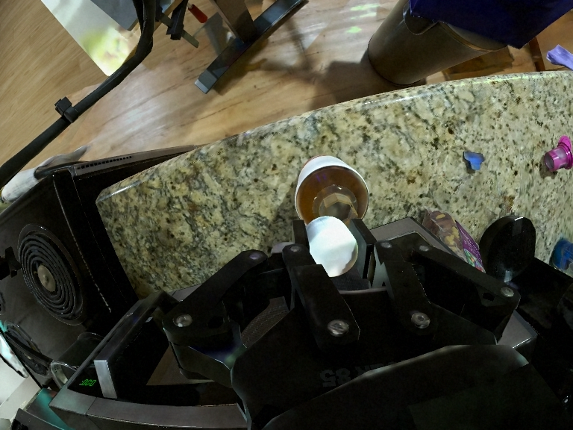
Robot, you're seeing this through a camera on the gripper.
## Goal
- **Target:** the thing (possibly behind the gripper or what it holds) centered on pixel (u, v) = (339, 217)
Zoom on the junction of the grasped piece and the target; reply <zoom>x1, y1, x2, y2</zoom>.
<zoom>250, 170, 370, 290</zoom>
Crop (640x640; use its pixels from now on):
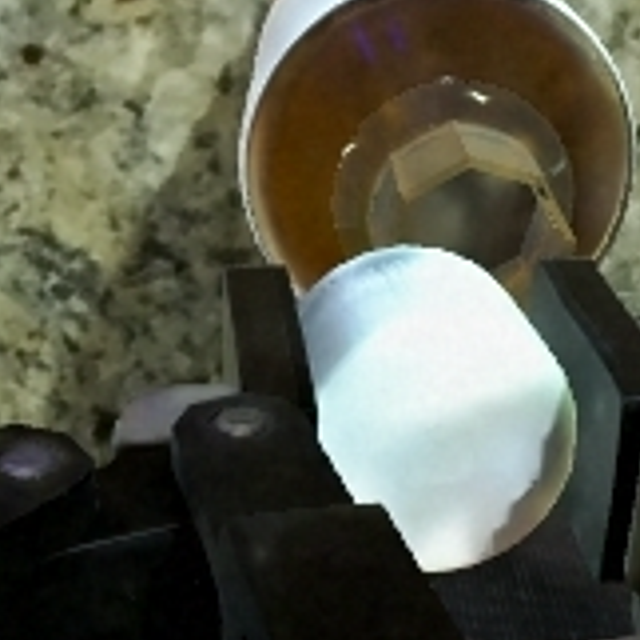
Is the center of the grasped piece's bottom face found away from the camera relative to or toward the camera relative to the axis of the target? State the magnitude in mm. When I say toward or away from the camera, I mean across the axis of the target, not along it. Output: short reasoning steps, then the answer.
Leading end at (403, 368), target at (478, 253)
Gap along the axis ≈ 14.2 mm
Pushed straight on, it lands at (395, 327)
Its miss has a component of 47.1 px away from the camera
Scale that way ≈ 7.51 px/mm
Offset = 47.1 / 7.51 = 6.3 mm
Answer: 6.3 mm away
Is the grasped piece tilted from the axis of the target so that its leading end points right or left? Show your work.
Leading end at (403, 368)
20 mm back along its center line: (432, 443)
If it were straight, that would be at (416, 437)
The difference has a component of 13.9 px right
At about 9.46 px/mm, that's 13.9 / 9.46 = 1.5 mm
Its rear end leans asin(1.5 / 20) = 4° that way, so its leading end points left
Answer: left
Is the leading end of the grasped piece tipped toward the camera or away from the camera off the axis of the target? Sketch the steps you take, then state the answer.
Leading end at (403, 368)
20 mm back along its center line: (432, 443)
If it were straight, that would be at (416, 437)
The difference has a component of 10.1 px away from the camera
At about 8.63 px/mm, that's 10.1 / 8.63 = 1.2 mm
Its rear end leans asin(1.2 / 20) = 3° that way, so its leading end points toward the camera
Answer: toward
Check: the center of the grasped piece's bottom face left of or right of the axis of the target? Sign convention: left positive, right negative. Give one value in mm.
12.7
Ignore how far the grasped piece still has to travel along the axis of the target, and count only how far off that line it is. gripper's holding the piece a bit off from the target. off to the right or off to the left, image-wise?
to the left
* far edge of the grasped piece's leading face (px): (435, 477)
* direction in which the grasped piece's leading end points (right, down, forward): [-0.02, -0.31, 0.95]
